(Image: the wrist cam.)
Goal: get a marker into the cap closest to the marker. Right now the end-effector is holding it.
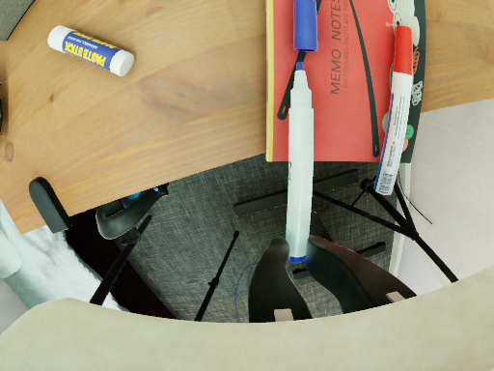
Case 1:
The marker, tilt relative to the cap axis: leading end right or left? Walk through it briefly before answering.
Leading end at (299, 62)
50 mm back along its center line: (301, 144)
If it were straight, that would be at (297, 141)
The difference has a component of 4.3 px right
At about 1.61 px/mm, that's 4.3 / 1.61 = 2.7 mm
Its rear end leans asin(2.7 / 50) = 3° that way, so its leading end points left
Answer: left
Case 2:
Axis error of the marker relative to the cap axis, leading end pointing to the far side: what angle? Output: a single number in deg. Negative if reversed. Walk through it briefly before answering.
If it were straight, the marker would be seen about 85° from end-on
It's seen about 71° from end-on
Its rear end leans 85 - 71 = 14° to the near side, so its leading end points to the far side
Answer: 14
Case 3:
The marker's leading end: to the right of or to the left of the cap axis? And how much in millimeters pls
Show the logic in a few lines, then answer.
Leading end at (299, 62), cap at (305, 50)
Gap along the axis ≈ 9.2 mm
Pushed straight in, it lands at (299, 47)
Its miss has a component of 5.8 px left
Scale that way ≈ 1.63 px/mm
Offset = 5.8 / 1.63 = 3.6 mm
Answer: 3.6 mm left
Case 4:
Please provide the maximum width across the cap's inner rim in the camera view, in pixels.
19
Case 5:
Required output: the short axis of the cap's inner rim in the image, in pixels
3
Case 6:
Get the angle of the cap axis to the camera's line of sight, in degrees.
82
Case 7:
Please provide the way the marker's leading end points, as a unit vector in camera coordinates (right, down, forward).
[-0.01, -0.98, -0.20]
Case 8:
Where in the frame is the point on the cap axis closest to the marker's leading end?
(305, 63)
